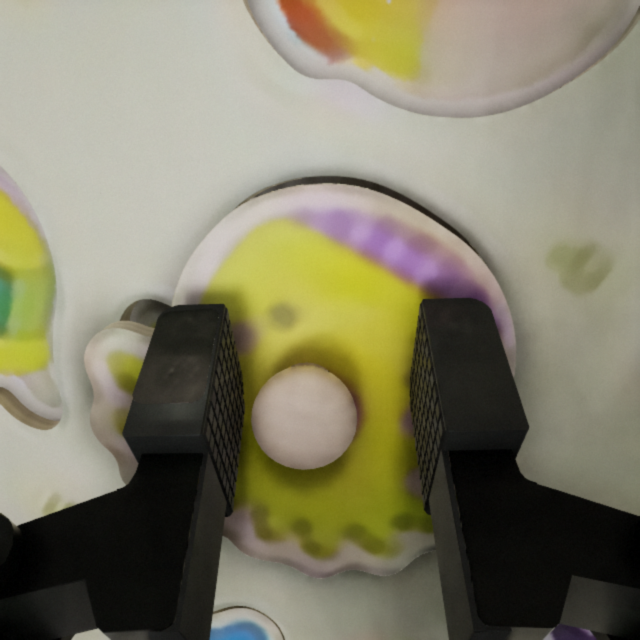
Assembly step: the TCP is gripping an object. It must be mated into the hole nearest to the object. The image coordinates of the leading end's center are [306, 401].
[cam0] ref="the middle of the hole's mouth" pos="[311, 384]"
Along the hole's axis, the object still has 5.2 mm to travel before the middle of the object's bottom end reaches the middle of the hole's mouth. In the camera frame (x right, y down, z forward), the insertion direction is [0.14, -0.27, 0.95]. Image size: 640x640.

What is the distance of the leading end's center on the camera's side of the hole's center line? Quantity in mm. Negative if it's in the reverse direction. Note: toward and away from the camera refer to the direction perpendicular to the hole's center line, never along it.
-0.3

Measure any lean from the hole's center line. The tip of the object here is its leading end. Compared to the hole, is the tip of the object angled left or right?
Left.
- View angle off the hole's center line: 24 degrees
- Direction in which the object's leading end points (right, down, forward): [0.01, -0.28, 0.96]
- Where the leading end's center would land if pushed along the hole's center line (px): [312, 387]
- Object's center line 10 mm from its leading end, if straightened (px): [294, 433]
